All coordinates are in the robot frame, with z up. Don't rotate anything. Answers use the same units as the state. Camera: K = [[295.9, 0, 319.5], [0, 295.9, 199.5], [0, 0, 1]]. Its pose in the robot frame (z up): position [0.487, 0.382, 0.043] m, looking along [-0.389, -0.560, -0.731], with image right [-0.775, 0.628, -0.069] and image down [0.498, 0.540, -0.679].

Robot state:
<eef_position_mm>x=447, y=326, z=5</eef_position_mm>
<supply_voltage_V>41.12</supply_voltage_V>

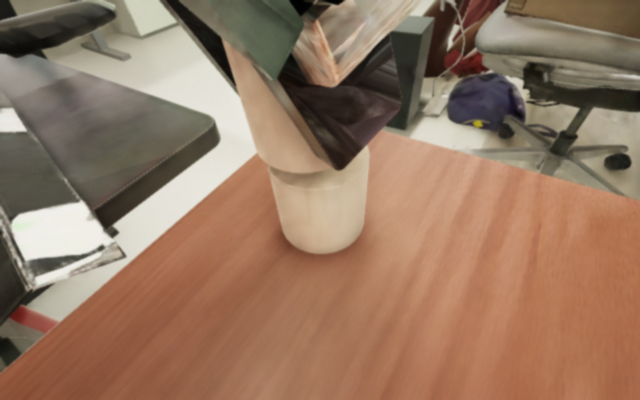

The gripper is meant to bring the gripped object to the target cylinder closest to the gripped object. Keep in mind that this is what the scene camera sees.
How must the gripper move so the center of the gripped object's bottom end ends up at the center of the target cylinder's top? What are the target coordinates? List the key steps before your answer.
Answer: Now at x=447, y=326, z=5
Move by x=-1, y=3, z=-4
x: 447 - 1 = 446
y: 326 + 3 = 329
z: 5 - 4 = 1
Answer: x=446, y=329, z=1
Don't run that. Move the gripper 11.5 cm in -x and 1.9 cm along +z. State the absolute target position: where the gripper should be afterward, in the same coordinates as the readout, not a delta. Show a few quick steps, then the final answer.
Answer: Now at x=447, y=326, z=5
Move by x=-115, y=0, z=19
x: 447 - 115 = 332
y: 326 + 0 = 326
z: 5 + 19 = 24
Answer: x=332, y=326, z=24
